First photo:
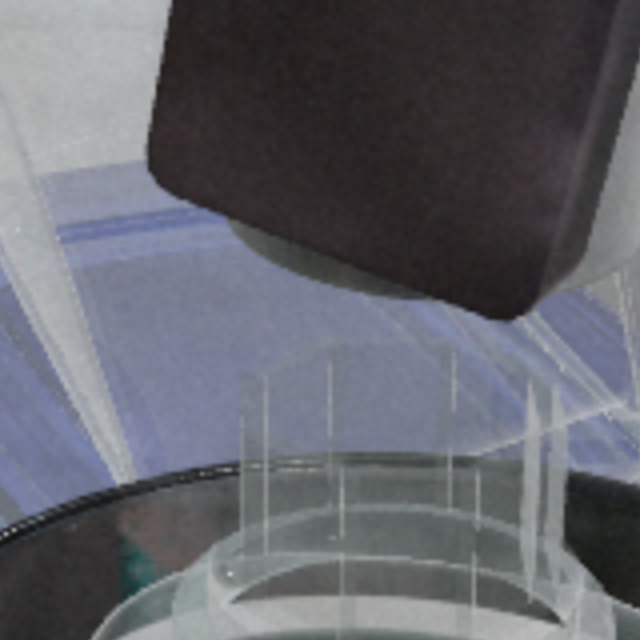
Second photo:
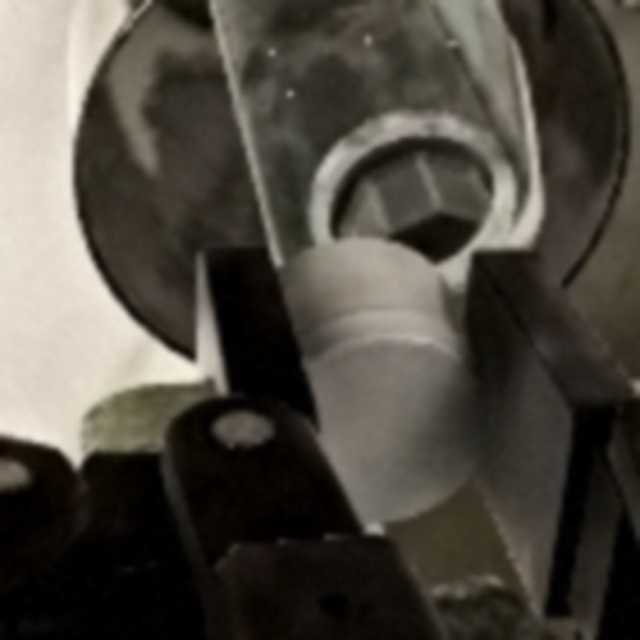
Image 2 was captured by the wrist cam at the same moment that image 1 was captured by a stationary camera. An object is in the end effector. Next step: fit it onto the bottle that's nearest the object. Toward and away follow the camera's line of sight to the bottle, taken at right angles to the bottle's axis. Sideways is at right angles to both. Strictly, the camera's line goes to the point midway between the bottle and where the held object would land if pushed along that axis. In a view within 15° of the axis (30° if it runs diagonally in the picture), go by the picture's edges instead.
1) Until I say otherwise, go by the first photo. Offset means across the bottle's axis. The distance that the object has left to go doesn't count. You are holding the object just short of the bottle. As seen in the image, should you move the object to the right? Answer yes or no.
No

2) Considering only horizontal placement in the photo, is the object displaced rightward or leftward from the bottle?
It's displaced rightward.

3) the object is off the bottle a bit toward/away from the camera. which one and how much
away, 11 mm

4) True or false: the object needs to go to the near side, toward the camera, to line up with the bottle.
True

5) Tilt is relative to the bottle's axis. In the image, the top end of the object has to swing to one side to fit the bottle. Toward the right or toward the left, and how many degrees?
Toward the left, 2°

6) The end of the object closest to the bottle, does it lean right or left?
It leans left.

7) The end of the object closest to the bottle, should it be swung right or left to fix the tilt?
It should be swung right.
